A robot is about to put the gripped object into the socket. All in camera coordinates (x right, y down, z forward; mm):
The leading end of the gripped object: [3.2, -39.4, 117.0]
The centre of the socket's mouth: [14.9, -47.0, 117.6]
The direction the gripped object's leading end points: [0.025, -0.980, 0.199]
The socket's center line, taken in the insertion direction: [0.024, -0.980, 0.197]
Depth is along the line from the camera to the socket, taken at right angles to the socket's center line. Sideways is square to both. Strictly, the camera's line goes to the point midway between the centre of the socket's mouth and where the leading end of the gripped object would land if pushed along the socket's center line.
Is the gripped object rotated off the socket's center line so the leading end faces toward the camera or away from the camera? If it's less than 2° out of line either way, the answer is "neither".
neither
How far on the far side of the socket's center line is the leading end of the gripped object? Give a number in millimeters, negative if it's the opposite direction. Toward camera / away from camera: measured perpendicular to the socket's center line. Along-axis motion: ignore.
0.1
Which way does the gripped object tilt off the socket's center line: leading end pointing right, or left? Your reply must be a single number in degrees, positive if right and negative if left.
0
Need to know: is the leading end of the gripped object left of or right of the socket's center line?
Left
